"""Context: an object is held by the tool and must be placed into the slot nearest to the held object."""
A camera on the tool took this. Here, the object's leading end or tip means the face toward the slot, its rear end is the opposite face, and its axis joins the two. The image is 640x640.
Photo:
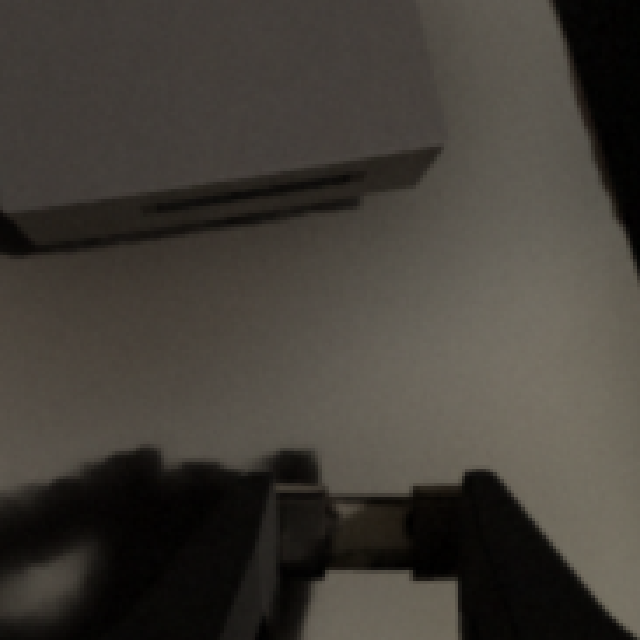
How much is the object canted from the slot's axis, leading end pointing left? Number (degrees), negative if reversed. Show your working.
Leading end at (369, 485)
10 mm back along its center line: (368, 576)
If it were straight, that would be at (386, 573)
The difference has a component of 18.9 px left
At about 9.43 px/mm, that's 18.9 / 9.43 = 2.0 mm
Its rear end leans asin(2.0 / 10) = 12° that way, so its leading end points right
Answer: -12
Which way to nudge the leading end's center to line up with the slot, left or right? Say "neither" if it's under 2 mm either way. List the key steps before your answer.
Leading end at (369, 485), slot at (254, 193)
Gap along the axis ≈ 33.8 mm
Pushed straight in, it lands at (311, 188)
Its miss has a component of 56.8 px right
Scale that way ≈ 8.99 px/mm
Offset = 56.8 / 8.99 = 6.3 mm
Answer: Left
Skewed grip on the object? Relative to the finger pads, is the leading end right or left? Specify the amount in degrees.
Right, 1°
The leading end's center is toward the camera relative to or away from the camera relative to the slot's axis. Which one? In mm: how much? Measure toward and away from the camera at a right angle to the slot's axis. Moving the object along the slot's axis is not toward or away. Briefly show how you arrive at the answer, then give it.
Leading end at (369, 485), slot at (254, 193)
Gap along the axis ≈ 33.8 mm
Pushed straight in, it lands at (311, 188)
Its miss has a component of 5.1 px away from the camera
Scale that way ≈ 1.91 px/mm
Offset = 5.1 / 1.91 = 2.7 mm
Answer: Away, 2.7 mm
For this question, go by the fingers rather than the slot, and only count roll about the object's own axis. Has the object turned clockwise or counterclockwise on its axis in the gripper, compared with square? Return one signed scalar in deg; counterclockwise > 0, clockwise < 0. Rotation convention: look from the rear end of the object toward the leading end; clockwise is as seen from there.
-1
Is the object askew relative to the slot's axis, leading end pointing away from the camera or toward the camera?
Away
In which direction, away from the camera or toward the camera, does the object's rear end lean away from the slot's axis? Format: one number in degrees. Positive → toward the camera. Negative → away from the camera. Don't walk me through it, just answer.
+9
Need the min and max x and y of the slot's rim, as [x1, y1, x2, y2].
[157, 173, 352, 212]
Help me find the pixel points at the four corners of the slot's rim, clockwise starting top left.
(157, 204), (352, 173), (348, 182), (159, 212)
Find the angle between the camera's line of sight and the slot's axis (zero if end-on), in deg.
78°
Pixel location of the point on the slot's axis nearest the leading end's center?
(311, 498)
